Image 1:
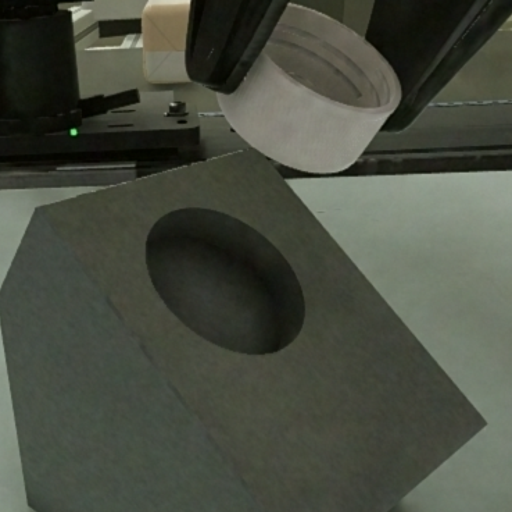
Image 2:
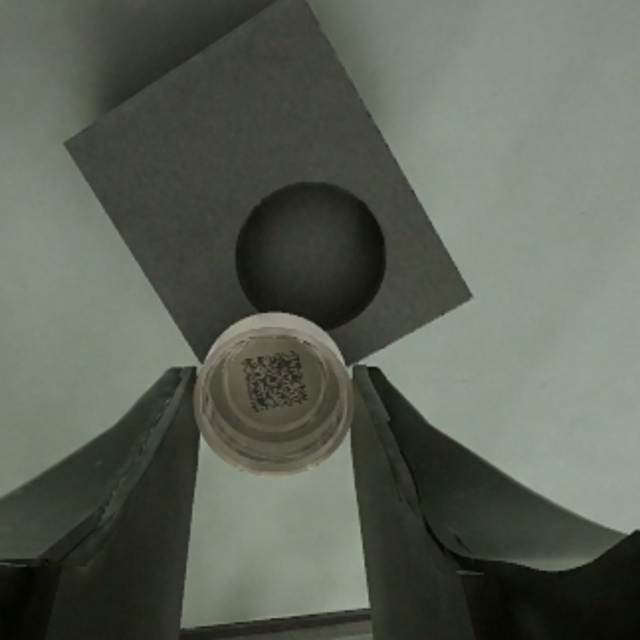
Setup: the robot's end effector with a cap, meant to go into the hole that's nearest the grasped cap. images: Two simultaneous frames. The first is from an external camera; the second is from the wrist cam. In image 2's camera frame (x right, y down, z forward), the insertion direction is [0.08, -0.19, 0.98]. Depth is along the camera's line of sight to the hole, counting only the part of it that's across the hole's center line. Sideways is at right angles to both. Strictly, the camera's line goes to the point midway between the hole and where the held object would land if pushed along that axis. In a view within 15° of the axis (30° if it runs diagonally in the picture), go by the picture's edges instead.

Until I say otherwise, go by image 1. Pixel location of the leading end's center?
x=285, y=122
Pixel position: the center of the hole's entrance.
x=227, y=277
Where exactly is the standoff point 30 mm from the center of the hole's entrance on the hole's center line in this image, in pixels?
x=321, y=159
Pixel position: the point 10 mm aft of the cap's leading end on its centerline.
x=313, y=75
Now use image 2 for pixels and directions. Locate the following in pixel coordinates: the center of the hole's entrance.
x=310, y=258
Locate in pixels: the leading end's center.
x=274, y=379
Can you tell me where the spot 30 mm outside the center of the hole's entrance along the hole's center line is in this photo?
x=305, y=276
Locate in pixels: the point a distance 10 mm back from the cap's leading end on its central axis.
x=273, y=396
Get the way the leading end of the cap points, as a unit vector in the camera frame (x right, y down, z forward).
[0.03, -0.26, 0.96]
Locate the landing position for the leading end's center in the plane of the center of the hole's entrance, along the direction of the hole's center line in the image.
x=280, y=357
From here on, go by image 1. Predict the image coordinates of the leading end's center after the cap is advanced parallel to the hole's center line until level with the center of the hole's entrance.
x=234, y=194
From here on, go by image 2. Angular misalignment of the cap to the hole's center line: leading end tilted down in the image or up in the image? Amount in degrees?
Up, 4°
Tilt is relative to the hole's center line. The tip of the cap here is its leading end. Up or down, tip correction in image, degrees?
Down 4°
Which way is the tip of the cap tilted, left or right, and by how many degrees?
Left, 3 degrees
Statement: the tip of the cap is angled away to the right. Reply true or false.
false
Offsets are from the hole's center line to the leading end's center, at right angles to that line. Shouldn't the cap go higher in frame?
Yes
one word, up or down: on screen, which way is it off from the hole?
down
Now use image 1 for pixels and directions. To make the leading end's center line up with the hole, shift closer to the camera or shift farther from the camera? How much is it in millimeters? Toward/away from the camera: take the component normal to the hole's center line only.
Closer, 22 mm
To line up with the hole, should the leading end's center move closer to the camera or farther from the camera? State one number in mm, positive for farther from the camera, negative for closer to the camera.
-22
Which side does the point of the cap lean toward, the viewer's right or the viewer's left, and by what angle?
The viewer's right, 5°
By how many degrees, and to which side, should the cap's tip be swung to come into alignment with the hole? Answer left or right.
5 degrees, left
